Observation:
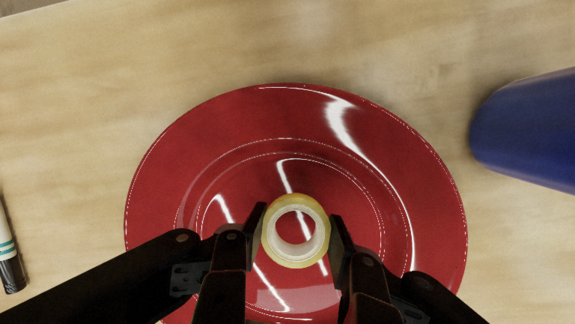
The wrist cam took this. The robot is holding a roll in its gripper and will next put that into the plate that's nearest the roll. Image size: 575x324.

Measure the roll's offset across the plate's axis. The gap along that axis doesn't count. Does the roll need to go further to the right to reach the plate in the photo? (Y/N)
N

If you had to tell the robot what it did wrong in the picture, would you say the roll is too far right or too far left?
I'd say it's too far right.

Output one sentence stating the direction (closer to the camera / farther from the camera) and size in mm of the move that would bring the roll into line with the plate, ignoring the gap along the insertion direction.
Move it 36 mm farther from the camera.

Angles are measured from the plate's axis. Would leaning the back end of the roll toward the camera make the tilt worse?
Yes

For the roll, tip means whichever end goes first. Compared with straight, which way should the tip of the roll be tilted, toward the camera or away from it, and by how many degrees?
Toward the camera, 11°
